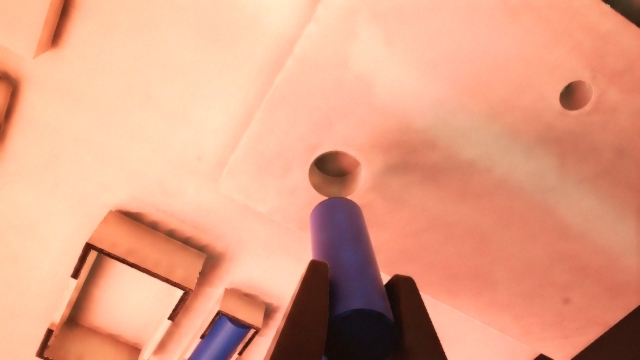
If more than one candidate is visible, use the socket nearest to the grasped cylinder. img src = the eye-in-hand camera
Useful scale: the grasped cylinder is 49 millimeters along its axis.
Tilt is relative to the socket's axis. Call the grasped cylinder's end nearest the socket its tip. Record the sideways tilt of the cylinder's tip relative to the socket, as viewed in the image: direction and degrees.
Left, 6.1°

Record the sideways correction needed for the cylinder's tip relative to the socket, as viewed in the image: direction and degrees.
Right, 6.1°

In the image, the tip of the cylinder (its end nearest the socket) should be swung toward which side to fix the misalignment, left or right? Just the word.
right

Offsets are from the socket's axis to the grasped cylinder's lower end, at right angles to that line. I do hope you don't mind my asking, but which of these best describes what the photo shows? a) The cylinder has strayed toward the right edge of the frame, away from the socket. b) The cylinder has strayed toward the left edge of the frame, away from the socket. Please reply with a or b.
a

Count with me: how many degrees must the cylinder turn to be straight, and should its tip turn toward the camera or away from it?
5.4 degrees, toward the camera.

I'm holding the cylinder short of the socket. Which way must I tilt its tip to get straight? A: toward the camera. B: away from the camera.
A

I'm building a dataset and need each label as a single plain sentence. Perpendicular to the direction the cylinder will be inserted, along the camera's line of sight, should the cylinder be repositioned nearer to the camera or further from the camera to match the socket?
It should be repositioned nearer to the camera.

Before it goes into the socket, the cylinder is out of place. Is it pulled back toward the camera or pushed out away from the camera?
Pushed out
